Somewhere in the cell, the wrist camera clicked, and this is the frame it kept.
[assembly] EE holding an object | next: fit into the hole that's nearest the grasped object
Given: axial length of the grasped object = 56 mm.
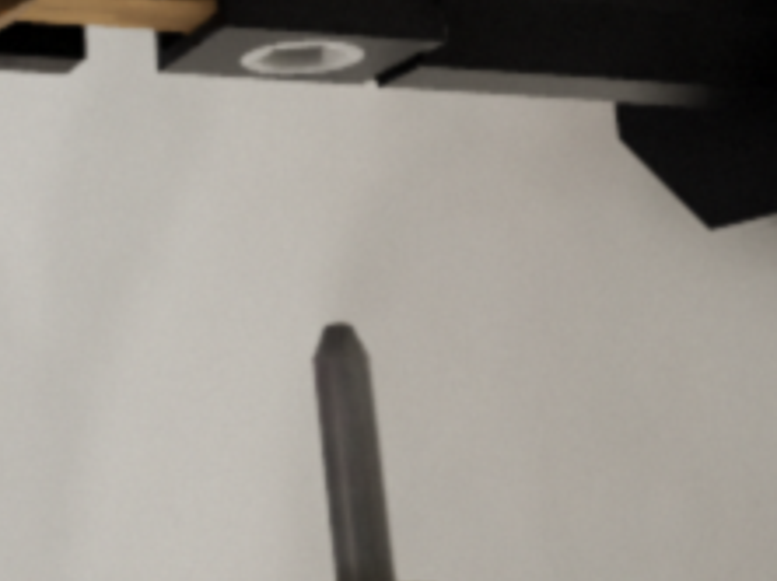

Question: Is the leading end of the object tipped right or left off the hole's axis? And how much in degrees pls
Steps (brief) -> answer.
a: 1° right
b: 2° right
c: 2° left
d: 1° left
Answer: Leading end at (337, 324)
20 mm back along its center line: (358, 507)
If it were straight, that would be at (351, 508)
The difference has a component of 6.5 px right
At about 9.4 px/mm, that's 6.5 / 9.4 = 0.7 mm
Its back end leans asin(0.7 / 20) = 2° that way, so its leading end points left
Final answer: c
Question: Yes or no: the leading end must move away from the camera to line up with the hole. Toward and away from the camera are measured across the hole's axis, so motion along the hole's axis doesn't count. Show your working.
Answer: Leading end at (337, 324), hole at (301, 58)
Gap along the axis ≈ 29.9 mm
Pushed straight in, it lands at (318, 70)
Its miss has a component of 13.1 px away from the camera
Scale that way ≈ 2.21 px/mm
Offset = 13.1 / 2.21 = 5.9 mm
Final answer: No
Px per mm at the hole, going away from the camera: 2.3
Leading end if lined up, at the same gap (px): (320, 318)
